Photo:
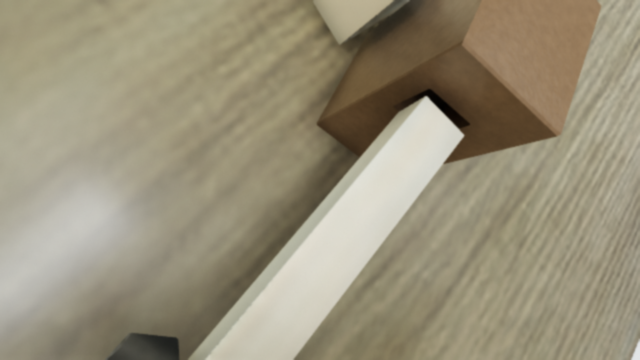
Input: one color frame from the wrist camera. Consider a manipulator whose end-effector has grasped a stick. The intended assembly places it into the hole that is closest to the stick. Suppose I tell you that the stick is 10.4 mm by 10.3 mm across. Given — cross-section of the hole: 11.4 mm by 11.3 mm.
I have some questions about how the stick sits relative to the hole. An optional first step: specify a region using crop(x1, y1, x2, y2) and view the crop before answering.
crop(250, 10, 600, 360)
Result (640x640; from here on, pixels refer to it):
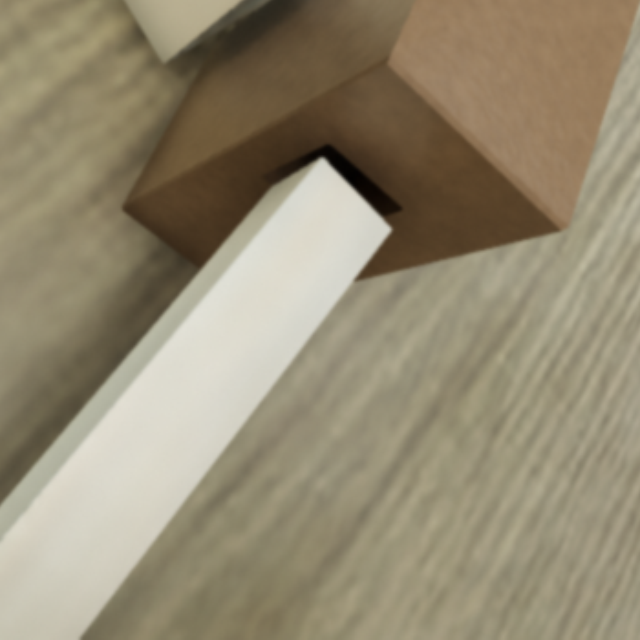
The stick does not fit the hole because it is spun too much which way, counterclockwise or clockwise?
counterclockwise
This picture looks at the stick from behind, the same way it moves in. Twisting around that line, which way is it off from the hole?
Counterclockwise.
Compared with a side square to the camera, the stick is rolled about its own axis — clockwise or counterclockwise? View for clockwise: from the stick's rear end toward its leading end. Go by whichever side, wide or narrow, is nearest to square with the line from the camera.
clockwise
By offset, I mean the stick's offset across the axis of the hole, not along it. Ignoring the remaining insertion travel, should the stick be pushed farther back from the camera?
Yes.
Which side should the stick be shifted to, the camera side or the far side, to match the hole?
The far side, 2.4 mm.
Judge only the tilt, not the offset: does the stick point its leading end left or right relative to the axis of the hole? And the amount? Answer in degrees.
12° right
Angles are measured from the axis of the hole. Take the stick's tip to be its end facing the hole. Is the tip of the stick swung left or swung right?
It's swung right.
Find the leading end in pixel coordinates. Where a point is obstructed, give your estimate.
(330, 206)
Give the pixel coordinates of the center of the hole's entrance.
(330, 192)
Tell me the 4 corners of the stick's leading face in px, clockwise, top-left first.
(271, 185), (322, 155), (394, 229), (336, 251)
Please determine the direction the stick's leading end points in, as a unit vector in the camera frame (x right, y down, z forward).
[0.62, -0.72, 0.31]
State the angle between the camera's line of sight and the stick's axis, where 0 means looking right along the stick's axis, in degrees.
57
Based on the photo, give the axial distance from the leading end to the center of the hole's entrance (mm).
3.3
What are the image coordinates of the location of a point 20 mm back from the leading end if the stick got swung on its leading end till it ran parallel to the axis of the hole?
(255, 370)
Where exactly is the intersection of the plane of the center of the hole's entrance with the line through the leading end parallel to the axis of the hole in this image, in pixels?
(340, 182)
